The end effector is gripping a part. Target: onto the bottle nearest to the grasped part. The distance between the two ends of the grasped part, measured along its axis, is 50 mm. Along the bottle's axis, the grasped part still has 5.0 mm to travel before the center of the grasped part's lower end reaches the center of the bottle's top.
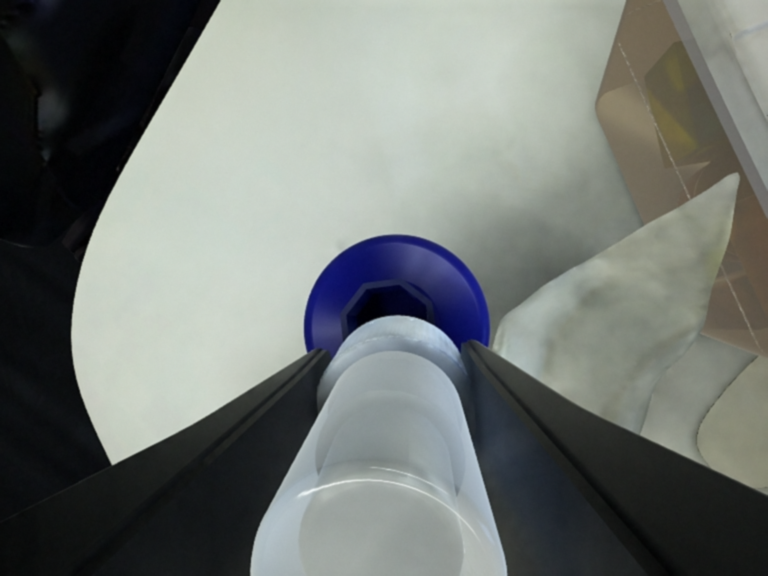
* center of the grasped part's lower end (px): (398, 382)
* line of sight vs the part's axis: 19 degrees
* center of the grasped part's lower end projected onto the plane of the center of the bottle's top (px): (399, 378)

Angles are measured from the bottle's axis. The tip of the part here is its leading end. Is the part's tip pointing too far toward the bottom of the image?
No
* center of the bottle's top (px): (387, 326)
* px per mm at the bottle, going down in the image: 4.6

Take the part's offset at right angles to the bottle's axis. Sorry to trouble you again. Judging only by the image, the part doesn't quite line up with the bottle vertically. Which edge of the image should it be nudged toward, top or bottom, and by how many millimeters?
Top, 11.2 mm

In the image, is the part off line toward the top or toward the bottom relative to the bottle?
Toward the bottom
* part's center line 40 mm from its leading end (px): (384, 509)
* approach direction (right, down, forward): [0.10, 0.09, 0.99]
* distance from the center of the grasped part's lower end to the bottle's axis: 11.5 mm
